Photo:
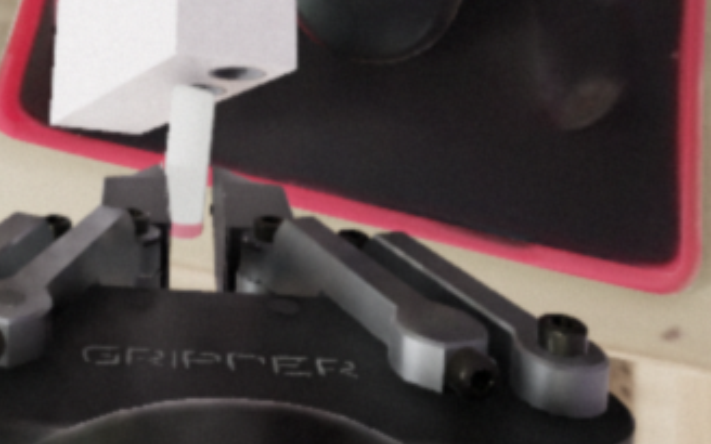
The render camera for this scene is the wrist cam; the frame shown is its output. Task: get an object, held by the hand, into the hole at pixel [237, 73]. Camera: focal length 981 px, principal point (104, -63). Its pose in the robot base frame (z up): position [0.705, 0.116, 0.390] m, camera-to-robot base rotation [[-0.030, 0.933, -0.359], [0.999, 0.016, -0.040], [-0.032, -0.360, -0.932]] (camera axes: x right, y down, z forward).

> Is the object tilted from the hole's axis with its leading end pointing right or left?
right
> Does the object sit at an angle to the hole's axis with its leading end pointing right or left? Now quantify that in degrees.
right, 5°
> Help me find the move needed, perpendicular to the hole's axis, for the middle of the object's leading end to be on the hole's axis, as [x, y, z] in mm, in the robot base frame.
[0.2, 9.1, 7.0]
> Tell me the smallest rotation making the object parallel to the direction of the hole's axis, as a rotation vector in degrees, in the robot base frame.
[0, -15, 4]
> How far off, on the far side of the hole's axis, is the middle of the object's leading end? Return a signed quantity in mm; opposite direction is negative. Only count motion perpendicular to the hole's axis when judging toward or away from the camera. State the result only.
6.3
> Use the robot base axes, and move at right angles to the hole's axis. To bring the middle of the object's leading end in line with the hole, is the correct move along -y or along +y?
+y
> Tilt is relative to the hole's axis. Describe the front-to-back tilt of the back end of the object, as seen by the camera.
Leaning away from the camera
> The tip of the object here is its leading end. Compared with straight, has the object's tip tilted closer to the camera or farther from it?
Closer to the camera.
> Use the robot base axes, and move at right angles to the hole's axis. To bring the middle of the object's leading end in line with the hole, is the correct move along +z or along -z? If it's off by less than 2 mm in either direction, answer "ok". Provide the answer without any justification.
+z
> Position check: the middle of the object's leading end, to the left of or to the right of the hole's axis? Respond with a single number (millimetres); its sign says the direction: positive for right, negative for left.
-9.6
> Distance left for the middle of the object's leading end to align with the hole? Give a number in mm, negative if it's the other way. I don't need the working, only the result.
-9.6
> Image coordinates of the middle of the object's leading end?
(194, 87)
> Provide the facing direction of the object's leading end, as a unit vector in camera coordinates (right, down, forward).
[0.11, -0.99, 0.10]
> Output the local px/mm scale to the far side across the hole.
1.0
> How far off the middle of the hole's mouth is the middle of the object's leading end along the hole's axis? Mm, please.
1.9 mm
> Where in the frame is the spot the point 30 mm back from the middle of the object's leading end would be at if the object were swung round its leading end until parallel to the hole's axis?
(192, 220)
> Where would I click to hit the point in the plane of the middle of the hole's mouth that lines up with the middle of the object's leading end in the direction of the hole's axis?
(194, 79)
